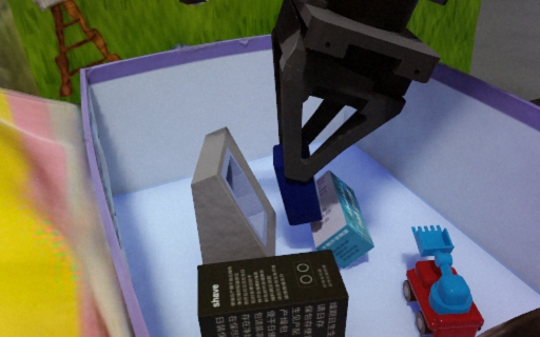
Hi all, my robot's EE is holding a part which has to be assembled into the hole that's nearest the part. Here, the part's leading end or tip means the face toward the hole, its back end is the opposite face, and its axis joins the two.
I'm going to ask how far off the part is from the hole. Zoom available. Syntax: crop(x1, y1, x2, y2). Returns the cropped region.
crop(150, 110, 330, 290)
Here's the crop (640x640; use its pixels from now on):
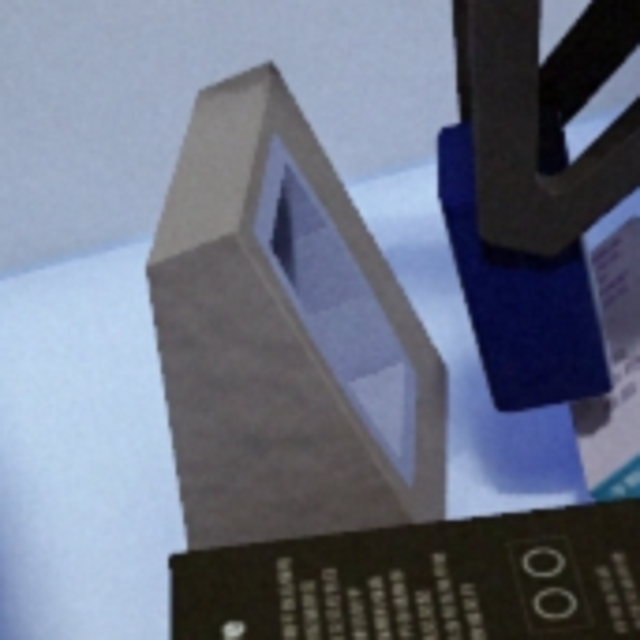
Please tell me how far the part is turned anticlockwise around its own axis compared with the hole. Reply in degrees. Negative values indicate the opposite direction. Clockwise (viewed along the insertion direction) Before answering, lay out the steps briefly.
Across its leading end, its midline runs from x=436, y=164 to x=491, y=373
Matched to the hole, that would run from x=436, y=161 to x=491, y=376
So it's rolled about 2° anticlockwise
Final answer: 2
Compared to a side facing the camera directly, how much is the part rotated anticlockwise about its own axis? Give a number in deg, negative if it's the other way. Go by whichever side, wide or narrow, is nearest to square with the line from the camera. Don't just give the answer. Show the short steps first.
Across its leading end, its midline runs from x=436, y=164 to x=491, y=373
Square to the camera, that would run from x=440, y=144 to x=490, y=403
So it's rolled about 35° anticlockwise
Final answer: 35
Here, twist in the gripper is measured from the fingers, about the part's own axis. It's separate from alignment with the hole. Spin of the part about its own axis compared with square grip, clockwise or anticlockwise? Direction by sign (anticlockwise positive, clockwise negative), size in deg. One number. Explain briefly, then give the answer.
Across its leading end, its midline runs from x=436, y=164 to x=491, y=373
Square in the fingers, that would run from x=436, y=165 to x=491, y=372
So it's rolled about 1° clockwise
Final answer: -1
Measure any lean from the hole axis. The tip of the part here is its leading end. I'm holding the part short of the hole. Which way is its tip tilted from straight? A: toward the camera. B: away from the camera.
A
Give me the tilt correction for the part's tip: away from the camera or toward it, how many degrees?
Away from the camera, 7°
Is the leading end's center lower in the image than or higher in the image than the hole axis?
Lower
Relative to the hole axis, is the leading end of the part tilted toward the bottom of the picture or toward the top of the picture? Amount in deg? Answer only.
10° up
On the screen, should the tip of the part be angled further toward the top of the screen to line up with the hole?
No
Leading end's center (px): x=465, y=273
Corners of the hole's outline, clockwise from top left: x=286, y=155, x=405, y=358, x=400, y=468, x=268, y=253
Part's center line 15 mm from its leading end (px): x=542, y=258
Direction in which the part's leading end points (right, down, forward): [-0.97, 0.19, 0.11]
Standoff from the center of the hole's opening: 24.8 mm
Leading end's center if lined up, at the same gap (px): x=460, y=266
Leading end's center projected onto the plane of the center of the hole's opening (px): x=347, y=317
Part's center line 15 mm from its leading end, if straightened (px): x=538, y=246
